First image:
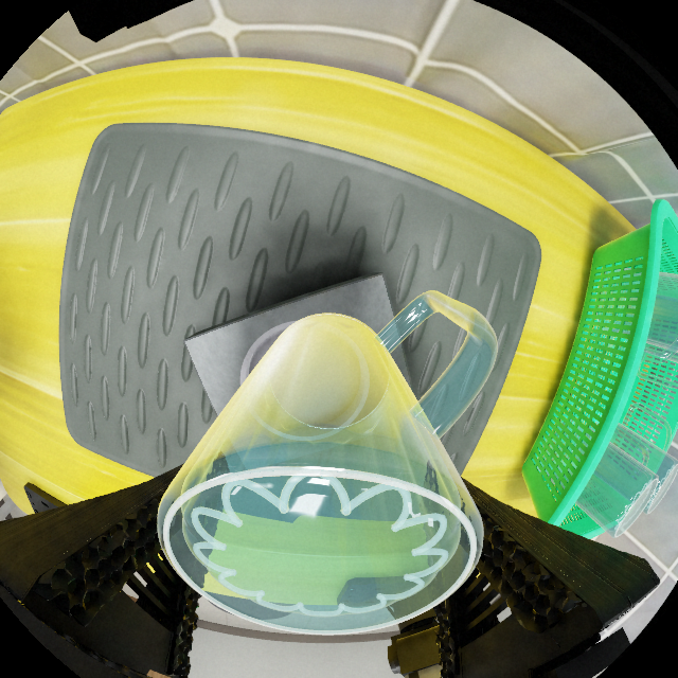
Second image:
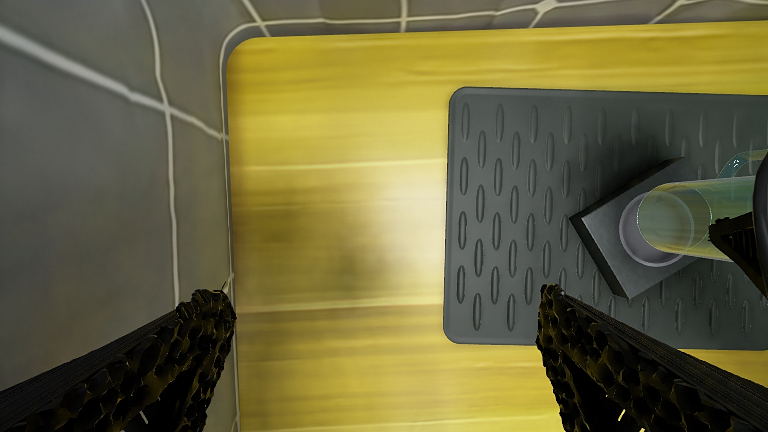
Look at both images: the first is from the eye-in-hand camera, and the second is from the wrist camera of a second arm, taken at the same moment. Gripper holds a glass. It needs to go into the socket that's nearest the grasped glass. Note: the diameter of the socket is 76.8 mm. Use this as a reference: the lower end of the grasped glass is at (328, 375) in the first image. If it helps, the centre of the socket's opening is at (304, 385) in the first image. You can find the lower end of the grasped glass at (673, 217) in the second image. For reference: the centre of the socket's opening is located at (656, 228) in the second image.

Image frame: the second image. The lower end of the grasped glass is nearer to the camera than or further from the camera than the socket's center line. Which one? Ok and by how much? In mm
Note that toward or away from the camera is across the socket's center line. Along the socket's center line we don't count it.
Further, 11.9 mm
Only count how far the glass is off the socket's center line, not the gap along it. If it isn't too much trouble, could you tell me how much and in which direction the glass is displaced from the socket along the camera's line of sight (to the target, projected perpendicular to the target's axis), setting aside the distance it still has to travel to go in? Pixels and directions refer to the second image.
11.9 mm away from the camera
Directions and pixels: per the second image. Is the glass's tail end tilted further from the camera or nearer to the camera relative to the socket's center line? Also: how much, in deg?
Nearer, 5.6°
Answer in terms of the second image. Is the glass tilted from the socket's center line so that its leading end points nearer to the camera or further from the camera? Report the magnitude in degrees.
Further, 5.6°
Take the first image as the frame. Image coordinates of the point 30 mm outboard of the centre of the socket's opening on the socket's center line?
(305, 406)
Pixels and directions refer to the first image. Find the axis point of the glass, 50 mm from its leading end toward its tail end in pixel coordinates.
(326, 413)
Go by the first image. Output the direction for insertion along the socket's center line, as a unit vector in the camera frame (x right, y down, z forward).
[-0.11, -0.22, 0.97]
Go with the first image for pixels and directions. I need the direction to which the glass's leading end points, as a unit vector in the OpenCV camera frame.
[-0.01, -0.22, 0.98]
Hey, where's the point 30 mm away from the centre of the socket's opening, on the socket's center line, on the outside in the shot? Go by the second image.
(681, 230)
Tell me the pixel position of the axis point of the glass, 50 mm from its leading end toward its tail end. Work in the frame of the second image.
(715, 219)
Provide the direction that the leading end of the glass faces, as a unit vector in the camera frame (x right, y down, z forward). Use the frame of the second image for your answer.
[0.09, -0.02, 1.00]
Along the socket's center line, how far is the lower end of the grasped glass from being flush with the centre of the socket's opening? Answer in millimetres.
7.4 mm
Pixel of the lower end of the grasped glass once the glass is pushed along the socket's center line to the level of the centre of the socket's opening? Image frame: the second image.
(667, 217)
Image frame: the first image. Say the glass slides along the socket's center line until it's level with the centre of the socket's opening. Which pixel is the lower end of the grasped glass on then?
(328, 371)
